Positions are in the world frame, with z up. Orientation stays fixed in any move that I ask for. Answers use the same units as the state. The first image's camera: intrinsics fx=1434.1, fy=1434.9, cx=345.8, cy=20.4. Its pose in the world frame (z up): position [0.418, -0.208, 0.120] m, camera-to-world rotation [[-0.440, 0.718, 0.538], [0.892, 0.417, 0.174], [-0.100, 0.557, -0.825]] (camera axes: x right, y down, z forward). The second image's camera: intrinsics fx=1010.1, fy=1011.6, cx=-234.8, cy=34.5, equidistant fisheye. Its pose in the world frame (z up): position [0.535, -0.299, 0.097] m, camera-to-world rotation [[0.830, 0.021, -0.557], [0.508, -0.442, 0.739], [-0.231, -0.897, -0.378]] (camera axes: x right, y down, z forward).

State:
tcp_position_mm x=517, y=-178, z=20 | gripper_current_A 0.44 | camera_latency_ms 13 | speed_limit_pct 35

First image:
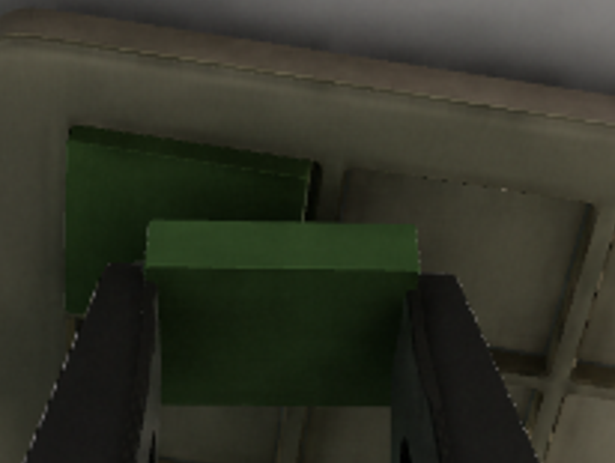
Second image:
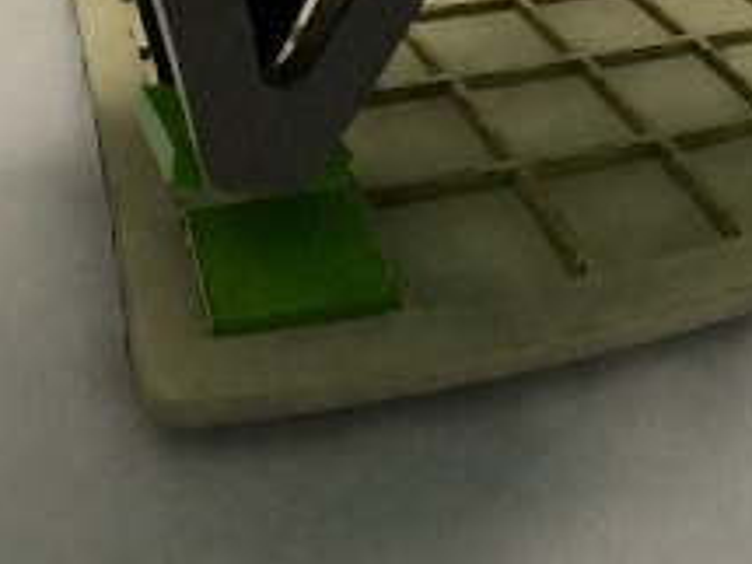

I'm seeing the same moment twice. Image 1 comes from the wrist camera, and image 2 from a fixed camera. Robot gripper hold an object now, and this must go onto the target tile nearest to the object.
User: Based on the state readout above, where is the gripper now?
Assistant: x=517, y=-178, z=20

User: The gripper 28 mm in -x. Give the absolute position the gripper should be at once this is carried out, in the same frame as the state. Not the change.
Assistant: x=489, y=-178, z=20
